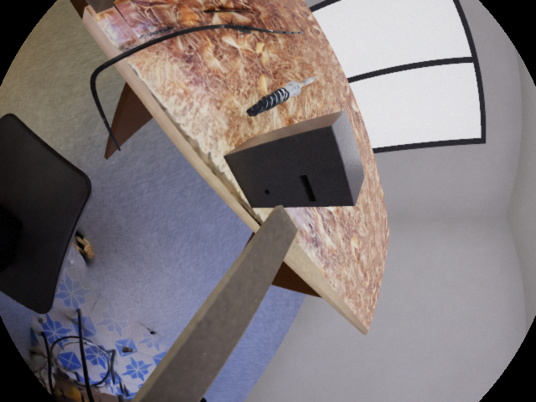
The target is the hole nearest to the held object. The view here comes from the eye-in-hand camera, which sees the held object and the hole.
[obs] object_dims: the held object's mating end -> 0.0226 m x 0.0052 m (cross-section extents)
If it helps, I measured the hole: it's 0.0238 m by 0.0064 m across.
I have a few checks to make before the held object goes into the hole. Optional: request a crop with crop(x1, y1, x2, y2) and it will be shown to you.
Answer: crop(160, 150, 370, 360)
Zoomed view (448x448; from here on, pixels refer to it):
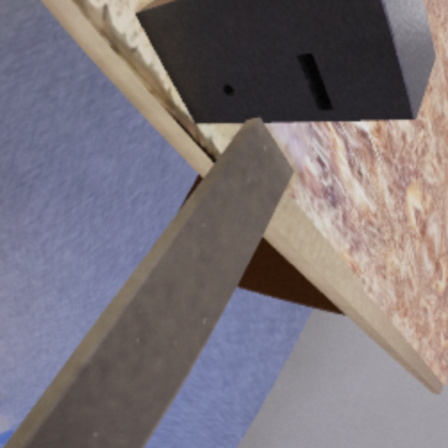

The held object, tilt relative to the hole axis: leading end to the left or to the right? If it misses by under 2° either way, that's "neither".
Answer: left

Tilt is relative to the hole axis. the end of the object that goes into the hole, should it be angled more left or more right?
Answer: right

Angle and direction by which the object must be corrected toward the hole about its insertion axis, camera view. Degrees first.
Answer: 8.4° clockwise

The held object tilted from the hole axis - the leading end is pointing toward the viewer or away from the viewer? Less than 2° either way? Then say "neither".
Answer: away

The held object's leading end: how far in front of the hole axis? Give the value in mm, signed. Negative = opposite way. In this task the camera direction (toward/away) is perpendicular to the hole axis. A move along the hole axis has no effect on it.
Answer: -0.1

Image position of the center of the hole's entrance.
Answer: (315,83)

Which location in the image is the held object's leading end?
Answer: (270,146)

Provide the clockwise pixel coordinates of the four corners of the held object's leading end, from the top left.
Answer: (246,120), (259,116), (294,170), (280,173)

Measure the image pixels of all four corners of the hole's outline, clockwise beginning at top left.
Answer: (296,55), (312,53), (333,109), (318,110)

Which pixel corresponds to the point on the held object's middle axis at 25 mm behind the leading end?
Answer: (235,206)

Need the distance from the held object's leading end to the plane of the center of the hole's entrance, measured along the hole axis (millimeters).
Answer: 34.6 mm

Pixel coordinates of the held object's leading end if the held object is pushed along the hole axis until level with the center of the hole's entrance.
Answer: (315,83)

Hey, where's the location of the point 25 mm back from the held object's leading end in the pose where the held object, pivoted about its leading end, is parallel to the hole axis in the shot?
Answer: (227,205)
